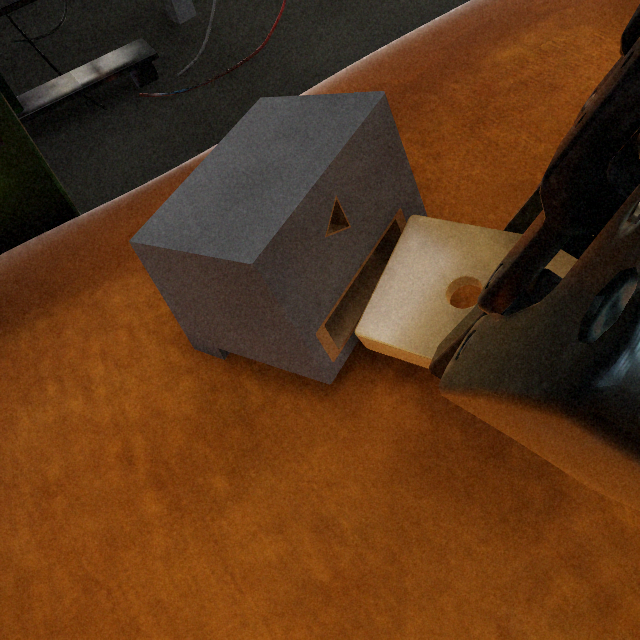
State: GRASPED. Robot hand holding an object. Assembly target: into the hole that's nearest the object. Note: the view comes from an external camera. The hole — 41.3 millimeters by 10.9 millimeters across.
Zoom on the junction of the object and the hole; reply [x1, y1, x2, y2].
[250, 200, 470, 420]
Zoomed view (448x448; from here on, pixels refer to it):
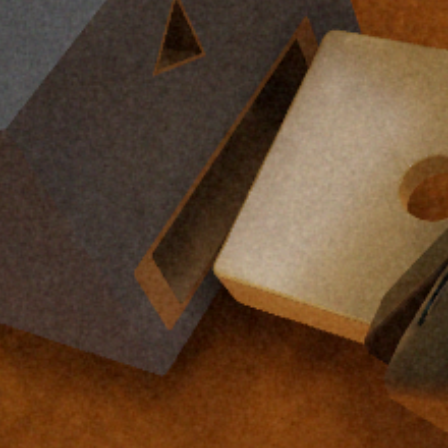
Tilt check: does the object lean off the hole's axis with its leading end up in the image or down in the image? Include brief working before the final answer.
Leading end at [279, 163]
20 mm back along its center line: [411, 196]
If it were straight, that would be at [408, 185]
The difference has a component of 10.3 px down in the image
At about 7.66 px/mm, that's 10.3 / 7.66 = 1.3 mm
Its rear end leans asin(1.3 / 20) = 4° that way, so its leading end points up in the image
Answer: Up
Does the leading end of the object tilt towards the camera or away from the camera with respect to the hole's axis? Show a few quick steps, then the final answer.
Leading end at [279, 163]
20 mm back along its center line: [411, 196]
If it were straight, that would be at [408, 185]
The difference has a component of 5.9 px away from the camera
At about 3.39 px/mm, that's 5.9 / 3.39 = 1.7 mm
Its rear end leans asin(1.7 / 20) = 5° that way, so its leading end points towards the camera
Answer: Towards
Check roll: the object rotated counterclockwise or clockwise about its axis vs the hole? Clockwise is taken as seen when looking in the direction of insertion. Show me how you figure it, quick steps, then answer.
Across its leading end, its midline runs from [220, 287] to [336, 45]
Matched to the hole, that would run from [210, 271] to [342, 64]
So it's rolled about 12° counterclockwise
Answer: Counterclockwise
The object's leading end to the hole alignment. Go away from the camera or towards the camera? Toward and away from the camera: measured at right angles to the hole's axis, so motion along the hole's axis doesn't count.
Towards
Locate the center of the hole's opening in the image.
[240, 167]
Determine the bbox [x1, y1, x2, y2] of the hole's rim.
[150, 37, 318, 305]
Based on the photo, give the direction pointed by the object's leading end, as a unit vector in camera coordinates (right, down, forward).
[-0.81, -0.26, 0.53]
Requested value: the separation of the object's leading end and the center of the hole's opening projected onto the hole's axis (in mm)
3.6
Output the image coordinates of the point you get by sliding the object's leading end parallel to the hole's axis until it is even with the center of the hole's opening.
[258, 159]
